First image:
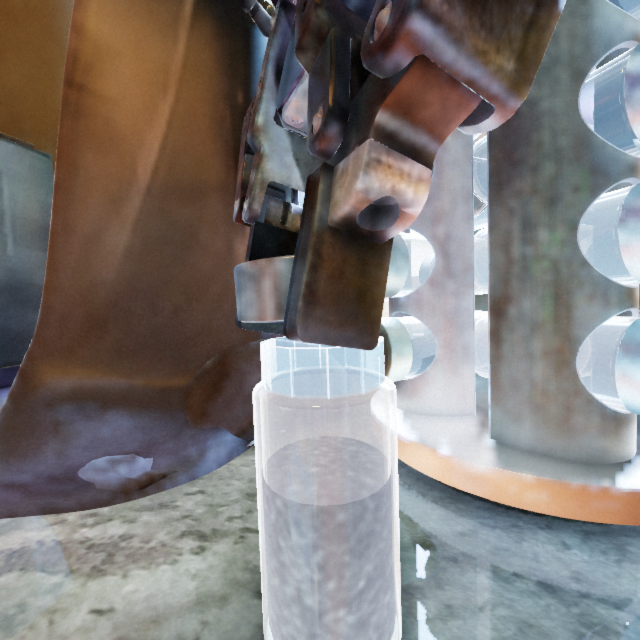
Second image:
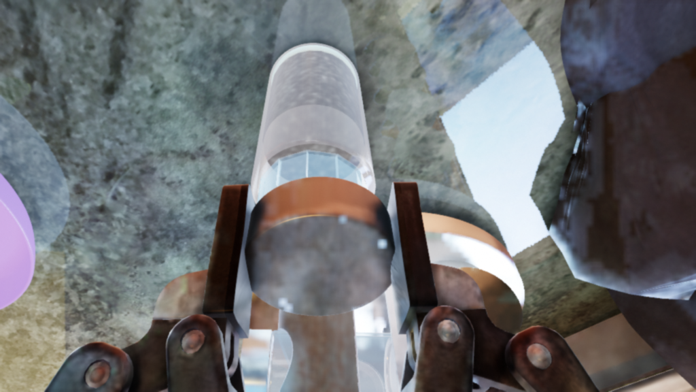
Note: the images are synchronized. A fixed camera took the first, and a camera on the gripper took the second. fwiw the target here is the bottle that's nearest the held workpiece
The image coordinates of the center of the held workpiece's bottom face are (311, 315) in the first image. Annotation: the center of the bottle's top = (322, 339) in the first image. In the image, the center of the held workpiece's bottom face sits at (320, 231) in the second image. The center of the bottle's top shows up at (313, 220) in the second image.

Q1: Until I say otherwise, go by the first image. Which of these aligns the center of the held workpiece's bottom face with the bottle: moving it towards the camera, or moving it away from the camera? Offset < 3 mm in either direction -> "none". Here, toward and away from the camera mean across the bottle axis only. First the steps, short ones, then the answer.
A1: The first image: leading end at (311, 315), bottle at (322, 339)
The second image: leading end at (320, 231), bottle at (313, 220)
Let g be the gap along the axis, d the offset away from the first image's camera, and s the offset to the right in the first image
s ≈ -3.1 mm
In the first image it looks 7.3 mm out along the axis: 0.99 g + 0.12 d = 7.3
In the second image it looks 2.0 mm across the axis (right is positive): 0.9 d - 0.43 s = 2.0
Solving: g = 7.3 mm, d = 0.7 mm
=> none
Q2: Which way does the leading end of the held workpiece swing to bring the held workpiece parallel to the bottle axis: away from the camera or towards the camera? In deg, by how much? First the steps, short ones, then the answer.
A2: If it were straight, the held workpiece would be seen about 88° from end-on
It's seen about 87° from end-on
Its tail end leans 88 - 87 = 1° towards the camera, so its leading end points away from the camera
=> 1° towards
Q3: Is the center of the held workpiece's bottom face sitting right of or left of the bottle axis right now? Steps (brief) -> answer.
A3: Leading end at (311, 315), bottle at (322, 339)
Gap along the axis ≈ 7.2 mm
Pushed straight on, it lands at (312, 339)
Its miss has a component of 10.2 px left
Scale that way ≈ 3.32 px/mm
Offset = 10.2 / 3.32 = 3.1 mm
=> Left
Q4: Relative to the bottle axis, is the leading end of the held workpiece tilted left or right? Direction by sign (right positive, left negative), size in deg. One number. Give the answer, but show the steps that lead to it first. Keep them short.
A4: Leading end at (311, 315)
10 mm back along its center line: (308, 282)
If it were straight, that would be at (310, 282)
The difference has a component of 1.1 px left
At about 3.34 px/mm, that's 1.1 / 3.34 = 0.3 mm
Its tail end leans asin(0.3 / 10) = 2° that way, so its leading end points right
=> 2
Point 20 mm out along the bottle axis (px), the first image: (319, 272)
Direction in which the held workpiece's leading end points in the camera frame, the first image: [0.07, 1.00, 0.07]
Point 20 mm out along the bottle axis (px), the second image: (313, 270)
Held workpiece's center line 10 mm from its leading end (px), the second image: (320, 256)
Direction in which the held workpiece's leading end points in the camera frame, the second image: [-0.06, -0.65, 0.76]
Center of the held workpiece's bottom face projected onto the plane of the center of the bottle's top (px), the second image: (320, 214)
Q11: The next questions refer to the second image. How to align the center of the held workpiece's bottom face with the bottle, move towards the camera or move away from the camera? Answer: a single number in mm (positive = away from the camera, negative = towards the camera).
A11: 2.4
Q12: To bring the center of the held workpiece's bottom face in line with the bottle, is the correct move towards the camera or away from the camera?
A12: Away
